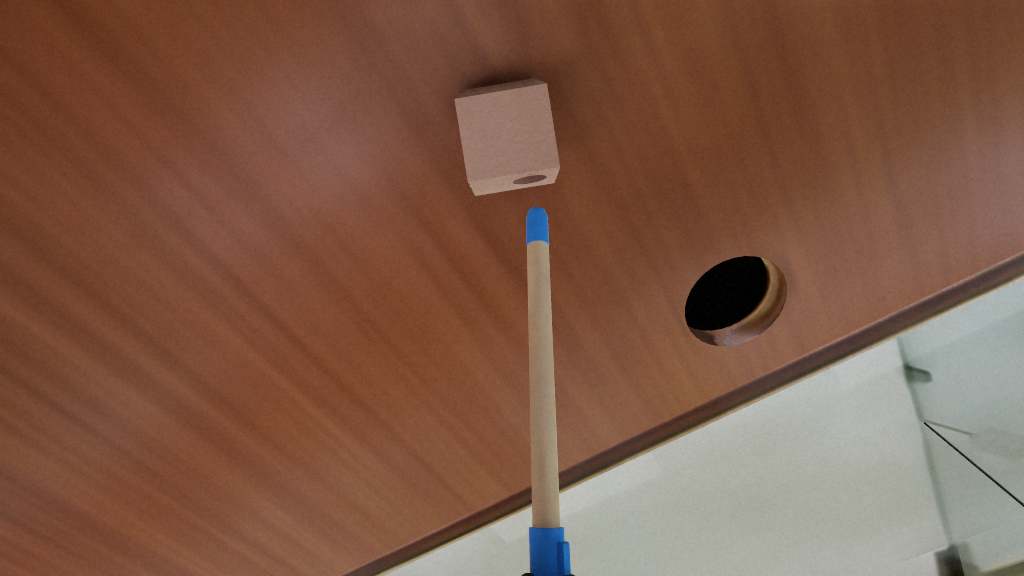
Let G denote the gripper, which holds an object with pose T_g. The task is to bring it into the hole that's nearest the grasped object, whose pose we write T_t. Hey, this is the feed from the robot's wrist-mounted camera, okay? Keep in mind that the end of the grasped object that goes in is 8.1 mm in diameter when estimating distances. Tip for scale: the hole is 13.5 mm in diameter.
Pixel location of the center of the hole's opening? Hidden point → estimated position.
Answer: (529, 179)
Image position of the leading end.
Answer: (536, 211)
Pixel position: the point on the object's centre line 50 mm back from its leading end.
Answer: (540, 342)
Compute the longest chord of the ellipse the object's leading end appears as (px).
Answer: 19 px
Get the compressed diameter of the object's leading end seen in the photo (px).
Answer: 11 px
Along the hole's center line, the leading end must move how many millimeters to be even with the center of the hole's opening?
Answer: 13.8 mm
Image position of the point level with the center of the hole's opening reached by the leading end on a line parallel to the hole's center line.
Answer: (530, 174)
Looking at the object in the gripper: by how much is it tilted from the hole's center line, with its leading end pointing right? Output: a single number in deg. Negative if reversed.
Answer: 6.2
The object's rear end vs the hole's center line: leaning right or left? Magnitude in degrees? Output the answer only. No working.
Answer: left, 6.2°
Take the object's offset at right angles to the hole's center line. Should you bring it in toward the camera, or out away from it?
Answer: Out away from it
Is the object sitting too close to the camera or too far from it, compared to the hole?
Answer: Too close
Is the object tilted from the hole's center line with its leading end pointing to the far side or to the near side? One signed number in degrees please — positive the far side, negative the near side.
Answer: 25.6
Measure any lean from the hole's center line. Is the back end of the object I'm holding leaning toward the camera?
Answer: Yes.
